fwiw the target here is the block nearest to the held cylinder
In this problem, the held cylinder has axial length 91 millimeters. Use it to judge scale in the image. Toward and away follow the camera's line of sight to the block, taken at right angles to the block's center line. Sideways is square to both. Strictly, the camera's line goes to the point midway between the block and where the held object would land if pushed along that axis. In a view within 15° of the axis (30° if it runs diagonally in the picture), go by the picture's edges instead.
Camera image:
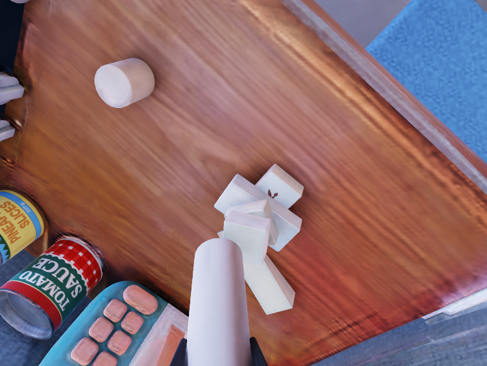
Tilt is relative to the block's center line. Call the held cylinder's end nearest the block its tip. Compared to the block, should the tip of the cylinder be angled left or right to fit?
Right.
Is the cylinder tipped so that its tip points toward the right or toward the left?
Its tip points toward the left.
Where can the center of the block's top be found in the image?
(243, 243)
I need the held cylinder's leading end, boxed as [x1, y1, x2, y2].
[194, 237, 242, 273]
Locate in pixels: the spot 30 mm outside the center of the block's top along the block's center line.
(229, 275)
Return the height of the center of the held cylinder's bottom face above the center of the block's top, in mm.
16.7
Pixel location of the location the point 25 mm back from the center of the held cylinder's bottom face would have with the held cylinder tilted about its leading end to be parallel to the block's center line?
(203, 284)
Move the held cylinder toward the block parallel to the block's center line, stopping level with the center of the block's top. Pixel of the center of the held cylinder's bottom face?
(227, 239)
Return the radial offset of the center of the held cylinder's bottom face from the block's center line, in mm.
11.5
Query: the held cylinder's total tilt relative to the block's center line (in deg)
21
